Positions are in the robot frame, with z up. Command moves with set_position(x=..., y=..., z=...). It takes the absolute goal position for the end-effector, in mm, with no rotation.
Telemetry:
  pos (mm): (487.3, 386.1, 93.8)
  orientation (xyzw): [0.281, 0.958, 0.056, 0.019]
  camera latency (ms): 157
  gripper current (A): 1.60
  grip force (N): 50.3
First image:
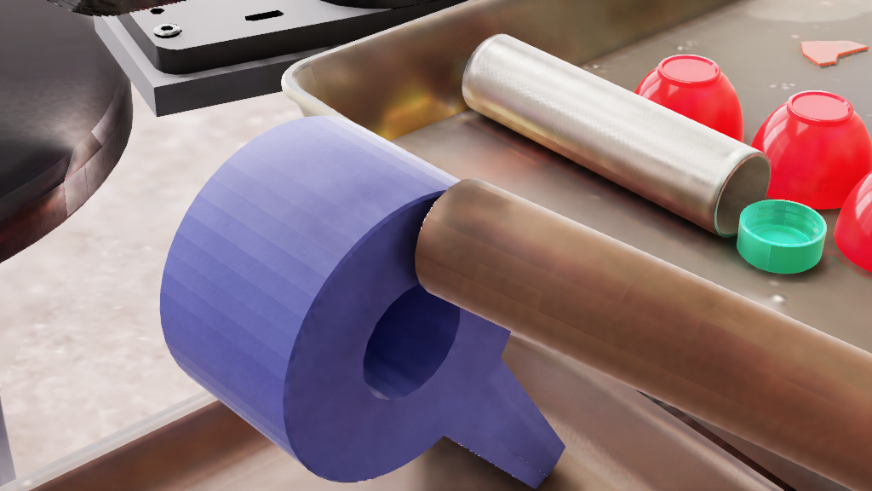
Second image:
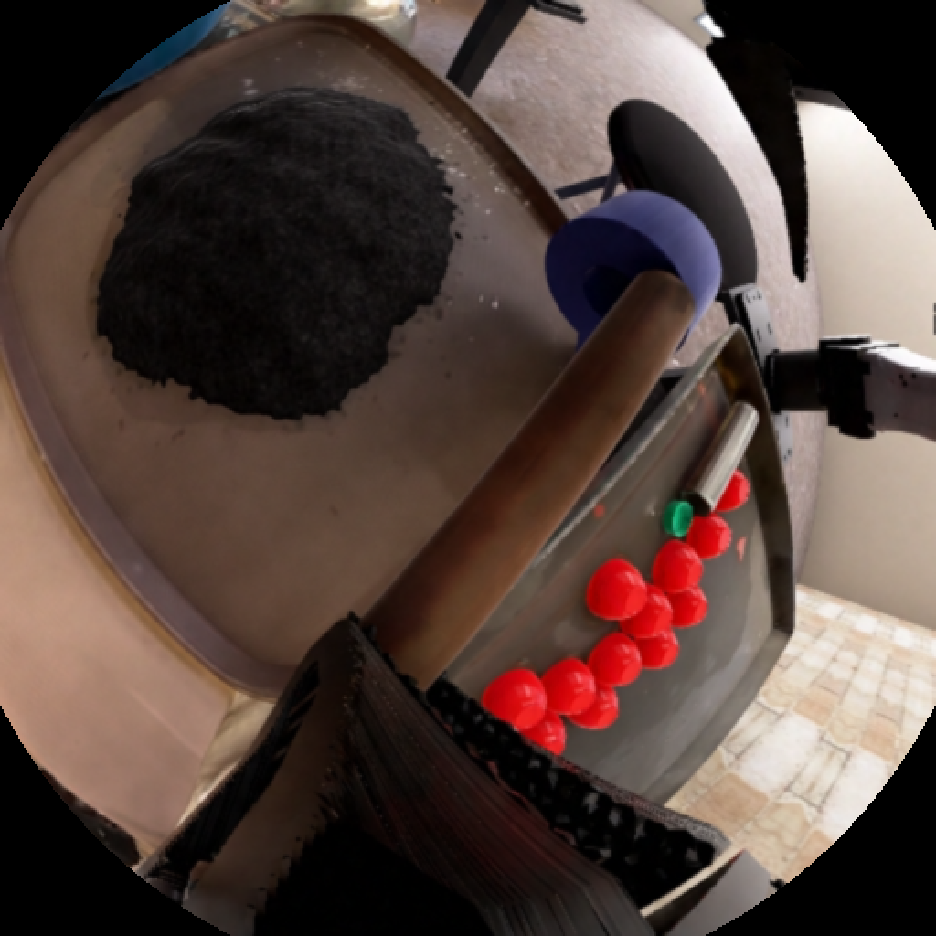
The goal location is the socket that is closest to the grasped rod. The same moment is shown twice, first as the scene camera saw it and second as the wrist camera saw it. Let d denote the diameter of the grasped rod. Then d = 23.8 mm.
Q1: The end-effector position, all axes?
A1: (487.3, 386.1, 93.8)
